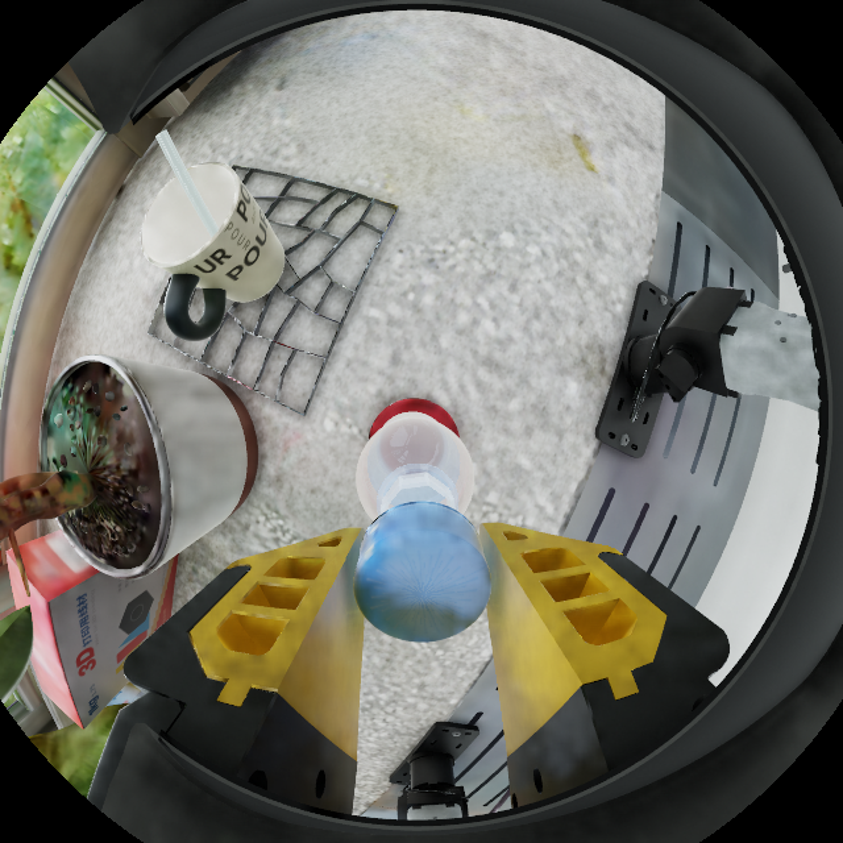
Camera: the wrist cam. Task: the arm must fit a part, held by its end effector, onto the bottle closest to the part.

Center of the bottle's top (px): (419, 519)
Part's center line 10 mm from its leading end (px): (422, 574)
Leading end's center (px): (421, 555)
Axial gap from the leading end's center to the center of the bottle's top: 25.7 mm
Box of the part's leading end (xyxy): [361, 499, 481, 603]
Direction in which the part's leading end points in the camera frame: [-0.02, -0.10, 0.99]
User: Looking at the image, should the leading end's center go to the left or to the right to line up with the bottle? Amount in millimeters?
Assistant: Right, 0.3 mm
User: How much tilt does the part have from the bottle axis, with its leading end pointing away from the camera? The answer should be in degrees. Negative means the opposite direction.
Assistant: -3
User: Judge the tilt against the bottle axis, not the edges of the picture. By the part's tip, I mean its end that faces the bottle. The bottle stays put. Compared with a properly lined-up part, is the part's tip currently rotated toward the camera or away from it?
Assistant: The tip is rotated 3° toward the camera.
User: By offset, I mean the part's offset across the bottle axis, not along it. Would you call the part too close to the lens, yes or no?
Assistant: No
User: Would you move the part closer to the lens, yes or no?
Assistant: Yes
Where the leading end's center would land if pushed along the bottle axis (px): (418, 524)
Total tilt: 3°
